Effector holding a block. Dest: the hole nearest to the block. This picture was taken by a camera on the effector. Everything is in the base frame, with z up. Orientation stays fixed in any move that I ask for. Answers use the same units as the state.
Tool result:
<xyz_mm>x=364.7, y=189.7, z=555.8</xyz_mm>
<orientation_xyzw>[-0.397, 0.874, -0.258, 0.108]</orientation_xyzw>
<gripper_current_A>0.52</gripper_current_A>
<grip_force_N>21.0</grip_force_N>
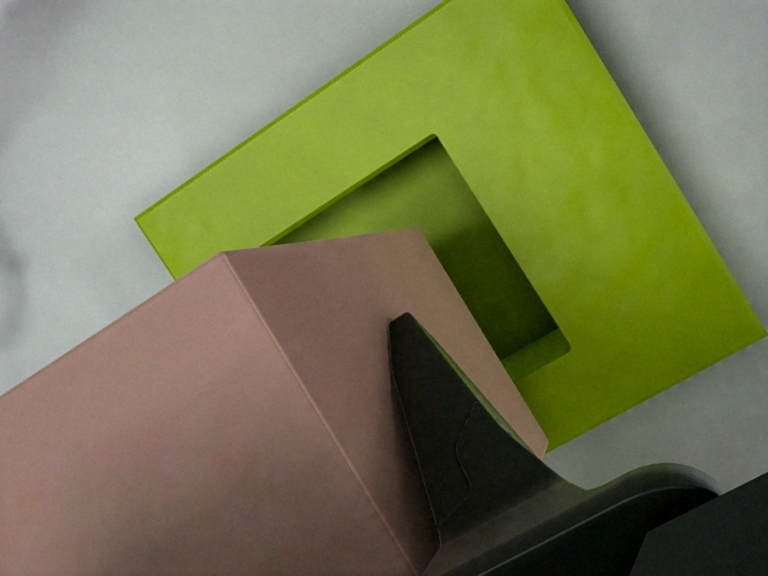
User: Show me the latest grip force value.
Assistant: 21.0 N
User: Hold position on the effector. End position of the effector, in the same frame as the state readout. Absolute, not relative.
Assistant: x=364.7, y=189.7, z=555.8
